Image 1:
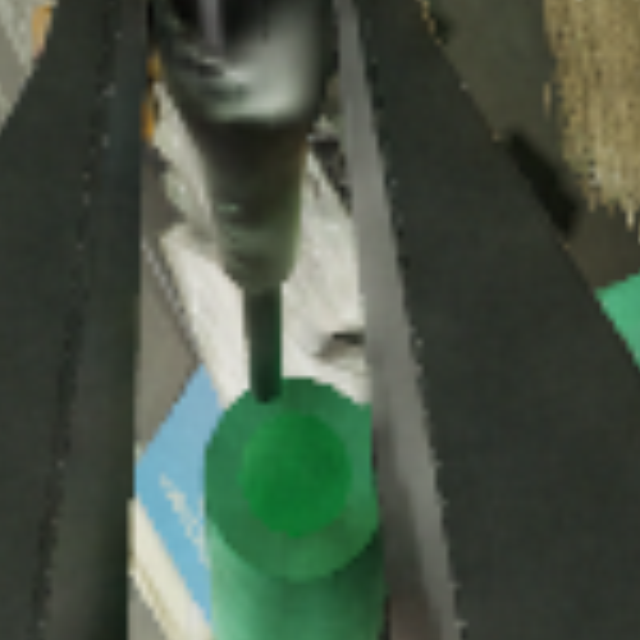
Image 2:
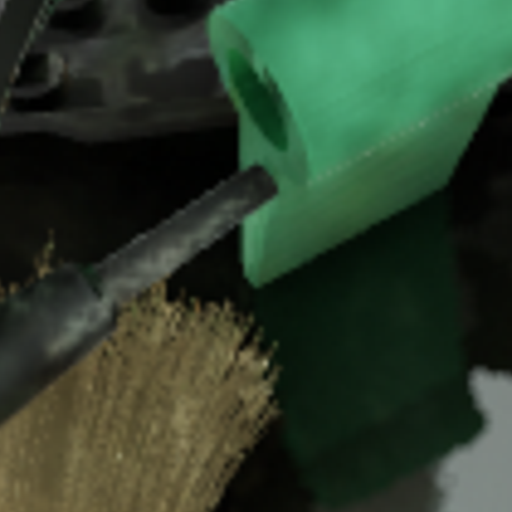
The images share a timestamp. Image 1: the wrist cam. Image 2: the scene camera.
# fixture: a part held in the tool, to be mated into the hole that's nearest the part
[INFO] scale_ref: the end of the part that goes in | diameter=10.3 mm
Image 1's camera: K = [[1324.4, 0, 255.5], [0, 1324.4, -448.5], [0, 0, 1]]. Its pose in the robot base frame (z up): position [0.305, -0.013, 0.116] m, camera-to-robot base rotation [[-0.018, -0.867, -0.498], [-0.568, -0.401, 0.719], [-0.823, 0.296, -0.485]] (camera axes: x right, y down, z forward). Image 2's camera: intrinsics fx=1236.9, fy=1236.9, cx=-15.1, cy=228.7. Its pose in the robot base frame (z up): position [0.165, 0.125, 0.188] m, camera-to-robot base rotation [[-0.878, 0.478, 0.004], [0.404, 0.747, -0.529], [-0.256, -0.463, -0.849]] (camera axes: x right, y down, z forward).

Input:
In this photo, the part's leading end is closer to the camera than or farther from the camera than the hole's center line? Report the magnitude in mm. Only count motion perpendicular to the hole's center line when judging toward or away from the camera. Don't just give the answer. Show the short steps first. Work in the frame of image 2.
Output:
Image 2: leading end at (267, 178), hole at (256, 100)
Image 1: leading end at (266, 384), hole at (295, 471)
Let g be the gap along the axis, d the offset away from image 2's camera, and s the offset downward in image 2
s ≈ 8.2 mm
In image 2 it looks 3.0 mm out along the axis: 0.97 g + 0.23 d - 0.01 s = 3.0
In image 1 it looks -3.5 mm across the axis (right is positive): 0.99 d - 0.11 s = -3.5
Solving: g = 3.8 mm, d = -2.6 mm
So: Closer, 2.6 mm
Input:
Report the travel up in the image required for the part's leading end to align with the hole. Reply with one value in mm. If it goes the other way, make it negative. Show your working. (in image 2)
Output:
Leading end at (267, 178), hole at (256, 100)
Gap along the axis ≈ 3.8 mm
Pushed straight in, it lands at (297, 161)
Its miss has a component of 73.5 px down in the image
Scale that way ≈ 9.01 px/mm
Offset = 73.5 / 9.01 = 8.2 mm
So: +8.2
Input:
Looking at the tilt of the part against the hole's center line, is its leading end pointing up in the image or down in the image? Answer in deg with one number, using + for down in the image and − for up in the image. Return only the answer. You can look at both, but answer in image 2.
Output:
-6
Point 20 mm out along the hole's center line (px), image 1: (295, 377)
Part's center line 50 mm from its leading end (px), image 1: (248, 80)
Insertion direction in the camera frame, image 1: [0.02, 0.87, 0.50]
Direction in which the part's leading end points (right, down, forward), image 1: [0.04, 0.91, 0.41]
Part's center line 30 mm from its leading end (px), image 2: (41, 331)
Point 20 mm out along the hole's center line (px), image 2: (100, 185)
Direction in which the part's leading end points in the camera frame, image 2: [0.83, -0.56, 0.02]
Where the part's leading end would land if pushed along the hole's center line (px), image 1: (266, 401)
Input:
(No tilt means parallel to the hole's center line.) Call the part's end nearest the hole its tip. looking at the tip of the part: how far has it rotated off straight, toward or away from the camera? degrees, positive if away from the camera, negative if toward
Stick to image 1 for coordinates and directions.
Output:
-5°
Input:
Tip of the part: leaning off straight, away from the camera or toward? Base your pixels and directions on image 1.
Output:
Toward
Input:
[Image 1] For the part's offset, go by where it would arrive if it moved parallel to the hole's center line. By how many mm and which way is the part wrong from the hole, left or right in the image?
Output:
3.3 mm left
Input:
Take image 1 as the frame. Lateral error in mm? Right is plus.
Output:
-3.3 mm
